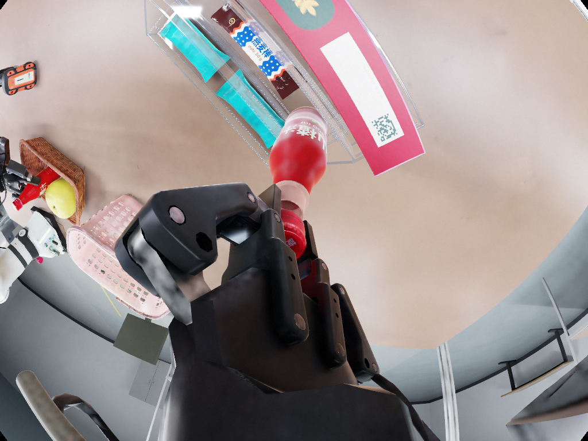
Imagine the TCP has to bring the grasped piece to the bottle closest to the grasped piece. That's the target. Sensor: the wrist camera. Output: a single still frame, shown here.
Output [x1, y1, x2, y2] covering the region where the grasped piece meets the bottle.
[240, 180, 340, 280]
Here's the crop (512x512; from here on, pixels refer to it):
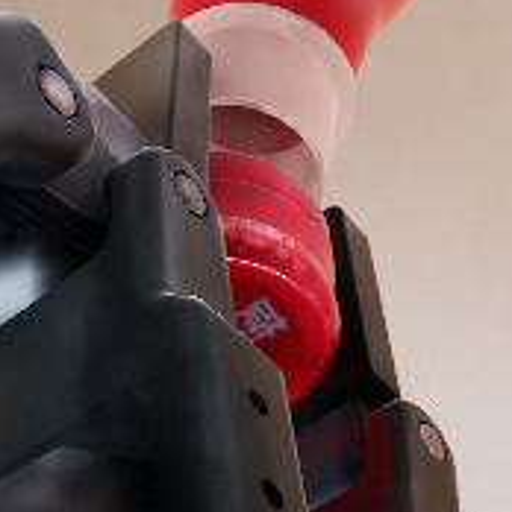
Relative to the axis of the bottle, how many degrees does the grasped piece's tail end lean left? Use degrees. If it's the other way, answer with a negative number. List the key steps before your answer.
Leading end at (213, 247)
10 mm back along its center line: (212, 297)
If it were straight, that would be at (199, 304)
The difference has a component of 11.0 px right
At about 8.71 px/mm, that's 11.0 / 8.71 = 1.3 mm
Its tail end leans asin(1.3 / 10) = 7° that way, so its leading end points left
=> -7
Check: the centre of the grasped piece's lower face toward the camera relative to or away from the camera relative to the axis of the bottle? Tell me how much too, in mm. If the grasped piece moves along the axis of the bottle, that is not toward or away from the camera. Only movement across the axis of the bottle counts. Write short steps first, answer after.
Leading end at (213, 247), bottle at (233, 174)
Gap along the axis ≈ 11.3 mm
Pushed straight on, it lands at (227, 189)
Its miss has a component of 15.4 px away from the camera
Scale that way ≈ 6.03 px/mm
Offset = 15.4 / 6.03 = 2.6 mm
=> away, 2.6 mm
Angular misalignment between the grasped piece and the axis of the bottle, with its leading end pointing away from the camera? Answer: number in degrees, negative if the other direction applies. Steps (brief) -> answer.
If it were straight, the grasped piece would be seen about 43° from end-on
It's seen about 35° from end-on
Its tail end leans 43 - 35 = 8° toward the camera, so its leading end points away from the camera
=> +8
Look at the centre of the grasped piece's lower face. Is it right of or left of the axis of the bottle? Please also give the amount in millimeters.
left, 0.2 mm
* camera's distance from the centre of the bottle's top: 16.1 cm
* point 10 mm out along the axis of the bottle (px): (220, 226)
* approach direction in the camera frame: [0.12, -0.64, 0.76]
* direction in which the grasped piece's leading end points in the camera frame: [-0.03, -0.55, 0.84]
